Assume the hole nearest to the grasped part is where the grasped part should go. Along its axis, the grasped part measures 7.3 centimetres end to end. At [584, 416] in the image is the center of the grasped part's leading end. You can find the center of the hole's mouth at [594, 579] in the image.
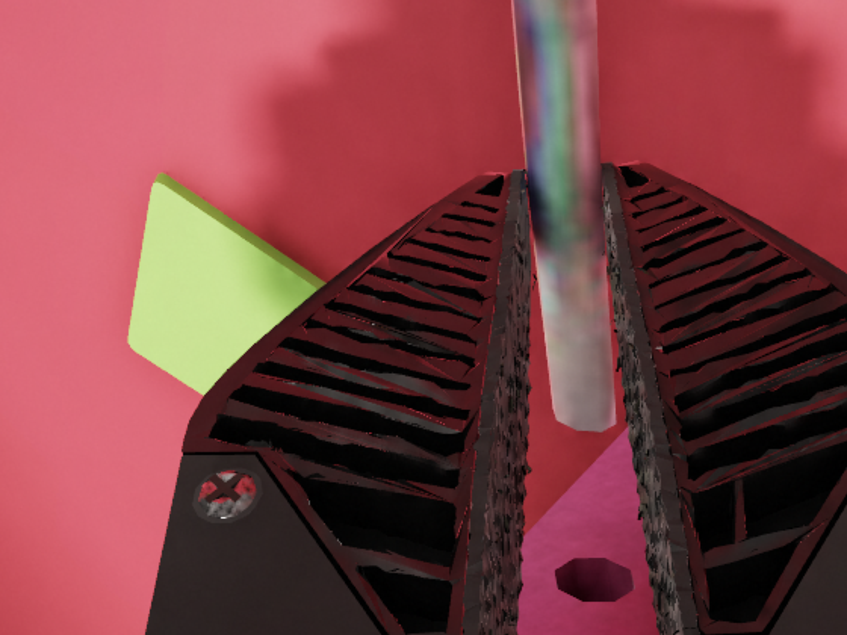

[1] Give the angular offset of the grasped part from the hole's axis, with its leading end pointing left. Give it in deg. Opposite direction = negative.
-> 3

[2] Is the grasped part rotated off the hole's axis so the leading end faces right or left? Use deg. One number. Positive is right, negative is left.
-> -3

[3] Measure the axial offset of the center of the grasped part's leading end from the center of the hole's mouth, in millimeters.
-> 27 mm

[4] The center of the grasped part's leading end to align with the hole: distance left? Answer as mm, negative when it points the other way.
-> 2

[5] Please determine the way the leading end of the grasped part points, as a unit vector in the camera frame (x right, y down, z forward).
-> [0.09, 0.70, 0.71]

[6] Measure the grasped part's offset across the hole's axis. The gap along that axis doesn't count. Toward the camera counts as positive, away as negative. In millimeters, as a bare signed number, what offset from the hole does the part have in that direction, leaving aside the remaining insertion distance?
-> -5

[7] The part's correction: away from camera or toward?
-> Toward the camera.

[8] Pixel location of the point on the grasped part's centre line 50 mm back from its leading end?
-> [562, 113]

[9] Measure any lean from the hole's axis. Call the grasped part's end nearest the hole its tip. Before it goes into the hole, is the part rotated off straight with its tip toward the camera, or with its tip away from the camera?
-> It's rotated with its tip away from the camera.

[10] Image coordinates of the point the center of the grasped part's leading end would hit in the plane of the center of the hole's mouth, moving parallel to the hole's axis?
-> [605, 551]

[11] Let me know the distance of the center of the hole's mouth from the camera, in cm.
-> 18.5 cm

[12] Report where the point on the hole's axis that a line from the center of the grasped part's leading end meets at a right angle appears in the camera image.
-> [571, 443]
